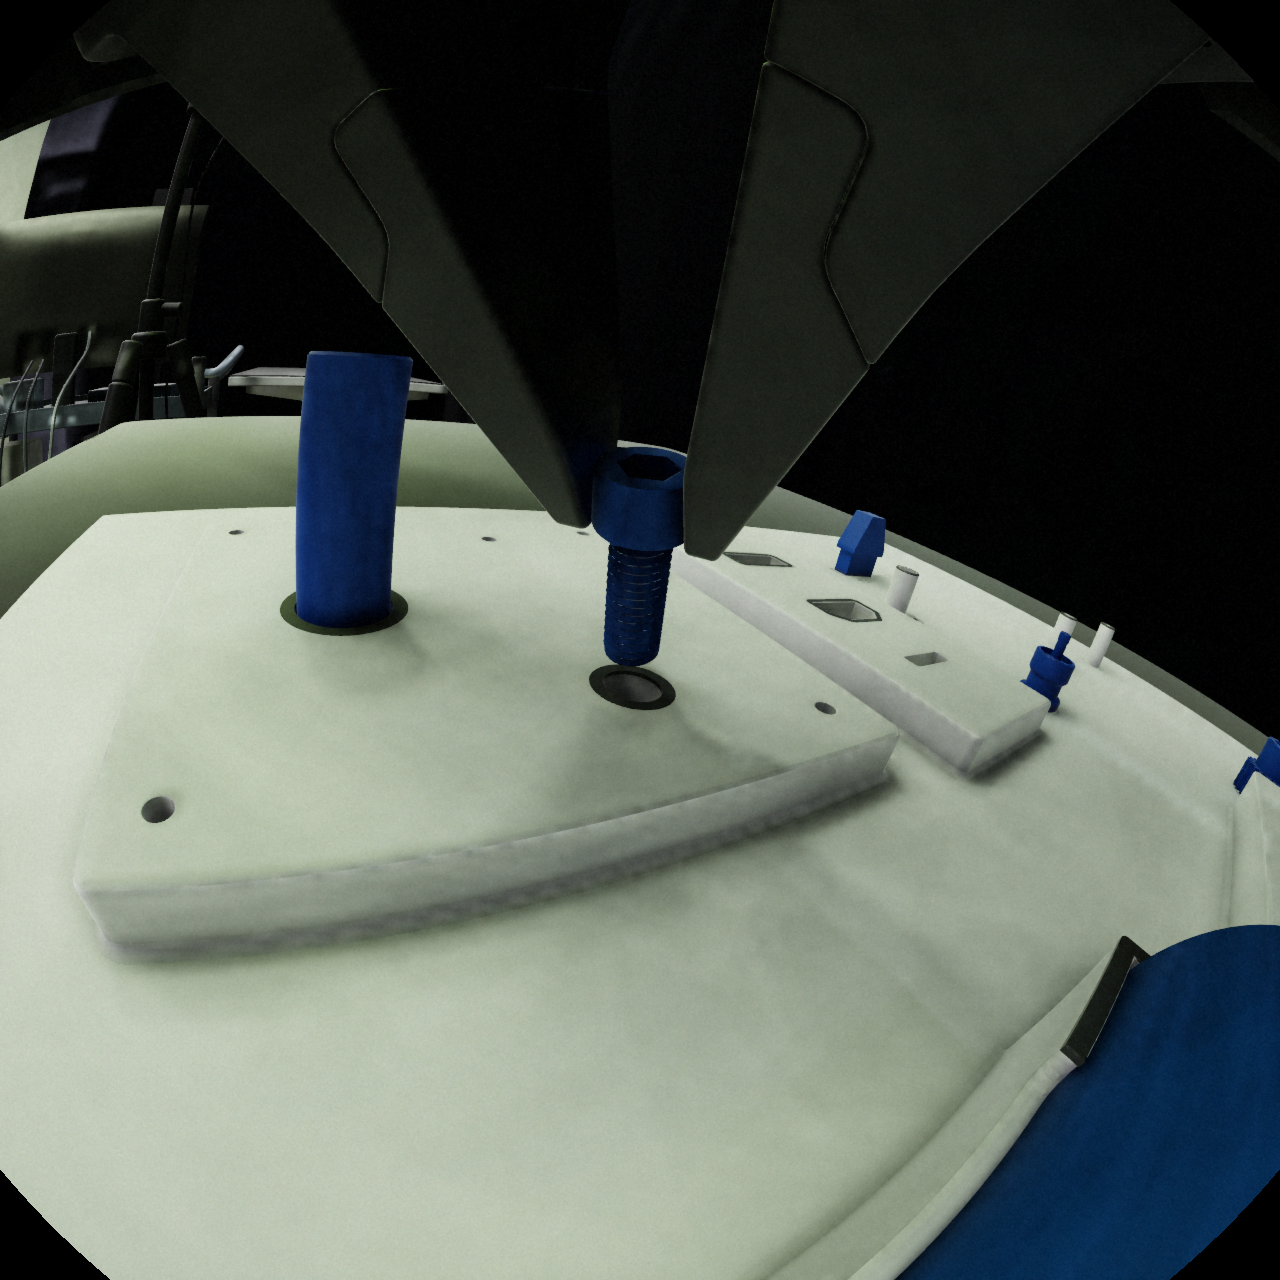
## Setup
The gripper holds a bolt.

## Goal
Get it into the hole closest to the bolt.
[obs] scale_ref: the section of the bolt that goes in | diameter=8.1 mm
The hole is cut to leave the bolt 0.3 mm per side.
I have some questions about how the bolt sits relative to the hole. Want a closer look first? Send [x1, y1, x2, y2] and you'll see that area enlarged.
[440, 400, 800, 760]
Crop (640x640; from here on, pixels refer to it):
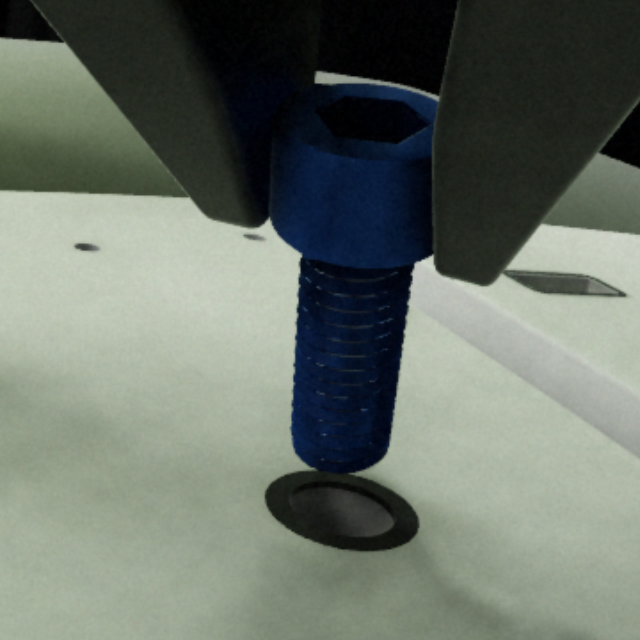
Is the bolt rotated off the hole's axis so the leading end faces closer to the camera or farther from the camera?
Farther
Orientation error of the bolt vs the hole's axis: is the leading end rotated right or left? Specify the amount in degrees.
Right, 5°
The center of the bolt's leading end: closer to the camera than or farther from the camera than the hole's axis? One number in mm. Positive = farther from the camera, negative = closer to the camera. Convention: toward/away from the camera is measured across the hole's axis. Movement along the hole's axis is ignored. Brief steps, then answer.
Leading end at [340, 439], hole at [342, 508]
Gap along the axis ≈ 4.8 mm
Pushed straight in, it lands at [328, 490]
Its miss has a component of 13.7 px farther from the camera
Scale that way ≈ 5.7 px/mm
Offset = 13.7 / 5.7 = 2.4 mm
Answer: +2.4
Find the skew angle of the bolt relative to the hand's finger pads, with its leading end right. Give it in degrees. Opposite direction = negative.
+1
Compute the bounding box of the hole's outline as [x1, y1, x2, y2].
[289, 481, 395, 536]
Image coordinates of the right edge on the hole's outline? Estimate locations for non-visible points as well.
[395, 520]
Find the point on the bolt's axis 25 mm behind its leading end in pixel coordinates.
[366, 162]
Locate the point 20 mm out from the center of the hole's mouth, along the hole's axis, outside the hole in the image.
[396, 274]
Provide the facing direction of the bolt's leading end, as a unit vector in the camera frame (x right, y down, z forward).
[-0.08, 0.75, 0.66]
